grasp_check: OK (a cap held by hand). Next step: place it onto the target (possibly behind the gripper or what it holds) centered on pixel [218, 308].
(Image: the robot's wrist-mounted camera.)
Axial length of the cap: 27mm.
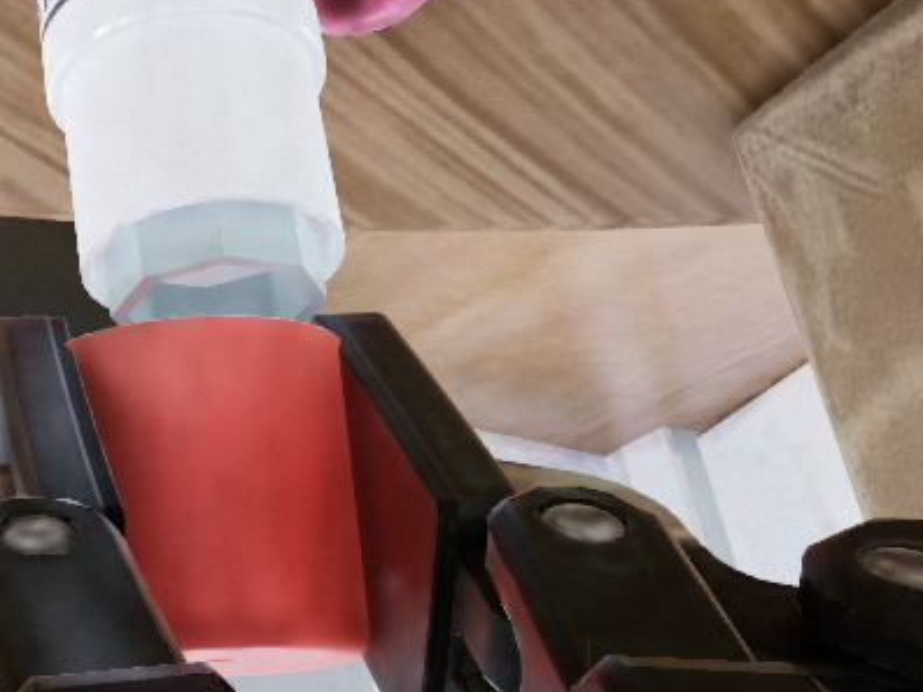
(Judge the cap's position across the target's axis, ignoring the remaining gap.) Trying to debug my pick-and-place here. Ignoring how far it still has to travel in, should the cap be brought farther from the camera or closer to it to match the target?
Closer
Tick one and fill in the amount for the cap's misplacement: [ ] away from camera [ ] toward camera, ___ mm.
Away from camera, 2.7 mm
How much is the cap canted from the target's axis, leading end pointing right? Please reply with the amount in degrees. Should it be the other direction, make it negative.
+2
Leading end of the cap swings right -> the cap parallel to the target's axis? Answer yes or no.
No
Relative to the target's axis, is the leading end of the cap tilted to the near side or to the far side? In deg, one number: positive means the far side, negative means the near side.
-11
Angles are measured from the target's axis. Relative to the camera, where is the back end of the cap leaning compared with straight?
Away from the camera
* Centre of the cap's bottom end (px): (190, 356)
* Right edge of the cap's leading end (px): (343, 344)
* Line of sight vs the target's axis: 63°
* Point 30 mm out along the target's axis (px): (267, 641)
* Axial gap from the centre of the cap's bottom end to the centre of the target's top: 0.0030 m
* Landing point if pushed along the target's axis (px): (186, 326)
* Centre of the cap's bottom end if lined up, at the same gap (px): (222, 339)
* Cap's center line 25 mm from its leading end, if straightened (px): (227, 631)
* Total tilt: 12°
